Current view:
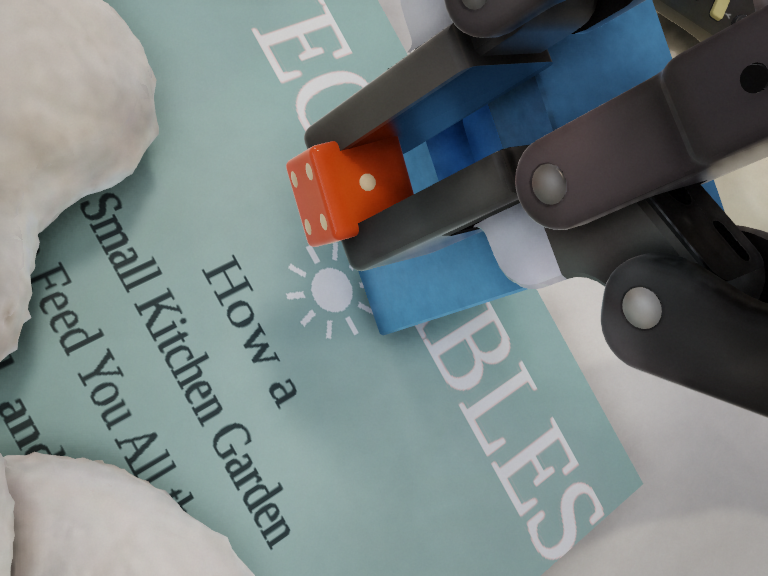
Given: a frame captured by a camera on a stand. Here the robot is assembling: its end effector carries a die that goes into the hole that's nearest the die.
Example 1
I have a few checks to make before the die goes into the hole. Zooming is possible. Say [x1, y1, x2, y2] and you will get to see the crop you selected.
[250, 0, 580, 330]
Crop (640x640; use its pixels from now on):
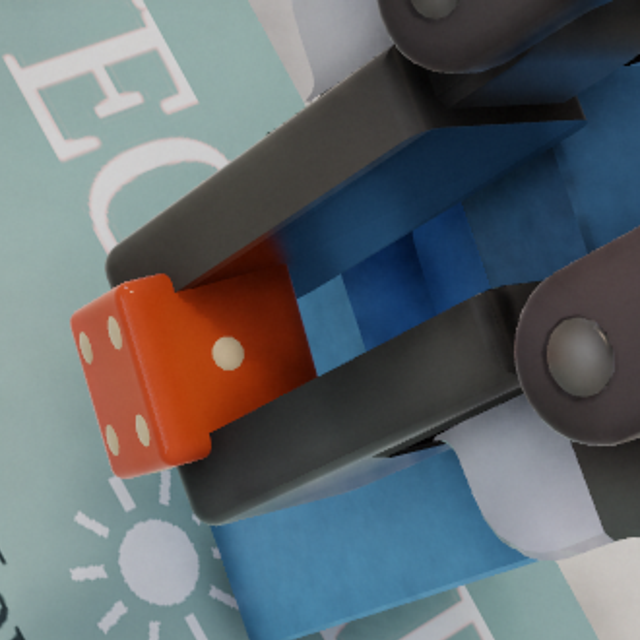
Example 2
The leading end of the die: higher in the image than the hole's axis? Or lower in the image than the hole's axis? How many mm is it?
0.4 mm lower
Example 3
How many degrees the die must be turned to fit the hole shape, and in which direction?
7° counterclockwise
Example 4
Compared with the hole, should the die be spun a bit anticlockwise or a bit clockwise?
anticlockwise
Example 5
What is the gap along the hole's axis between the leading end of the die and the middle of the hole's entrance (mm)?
15.7
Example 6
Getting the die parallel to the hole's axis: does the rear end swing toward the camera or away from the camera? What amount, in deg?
7 degrees toward
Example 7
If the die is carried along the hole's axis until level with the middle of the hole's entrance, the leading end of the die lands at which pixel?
(421, 312)
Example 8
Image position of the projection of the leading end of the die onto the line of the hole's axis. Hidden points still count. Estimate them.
(275, 340)
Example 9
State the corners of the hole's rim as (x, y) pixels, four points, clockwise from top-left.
(329, 239), (446, 154), (523, 386), (397, 446)
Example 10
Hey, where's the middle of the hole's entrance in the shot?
(420, 308)
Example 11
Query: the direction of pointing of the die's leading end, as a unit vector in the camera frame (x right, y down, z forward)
[0.89, -0.28, 0.37]
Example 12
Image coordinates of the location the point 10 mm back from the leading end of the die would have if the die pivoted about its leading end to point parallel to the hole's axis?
(177, 367)
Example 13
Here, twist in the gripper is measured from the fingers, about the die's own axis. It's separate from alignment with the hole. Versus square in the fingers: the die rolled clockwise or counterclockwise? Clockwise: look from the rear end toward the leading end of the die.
Clockwise
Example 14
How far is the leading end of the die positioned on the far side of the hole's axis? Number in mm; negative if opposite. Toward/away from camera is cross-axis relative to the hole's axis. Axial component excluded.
0.0
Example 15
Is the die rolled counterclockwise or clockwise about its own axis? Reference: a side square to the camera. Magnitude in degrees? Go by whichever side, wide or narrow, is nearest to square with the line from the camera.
3 degrees counterclockwise
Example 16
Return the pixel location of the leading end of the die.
(276, 345)
